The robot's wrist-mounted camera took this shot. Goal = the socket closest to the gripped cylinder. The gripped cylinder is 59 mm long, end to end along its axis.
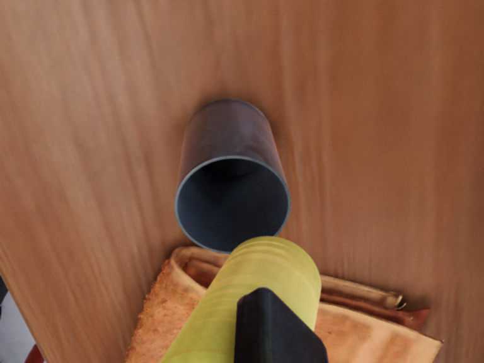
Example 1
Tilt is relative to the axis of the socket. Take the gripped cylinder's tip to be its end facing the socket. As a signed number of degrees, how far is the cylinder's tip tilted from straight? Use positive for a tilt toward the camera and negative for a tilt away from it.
-16°
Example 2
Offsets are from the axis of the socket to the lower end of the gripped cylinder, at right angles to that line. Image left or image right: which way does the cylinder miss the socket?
Image right
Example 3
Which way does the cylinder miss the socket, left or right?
right
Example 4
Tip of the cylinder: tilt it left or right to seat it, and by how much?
Left by 16°
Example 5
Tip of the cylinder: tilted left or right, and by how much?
Right by 16°
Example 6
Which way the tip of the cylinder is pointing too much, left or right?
It points too much to the right.
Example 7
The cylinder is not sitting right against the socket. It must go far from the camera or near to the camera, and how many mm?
Near to the camera, by 1 mm.
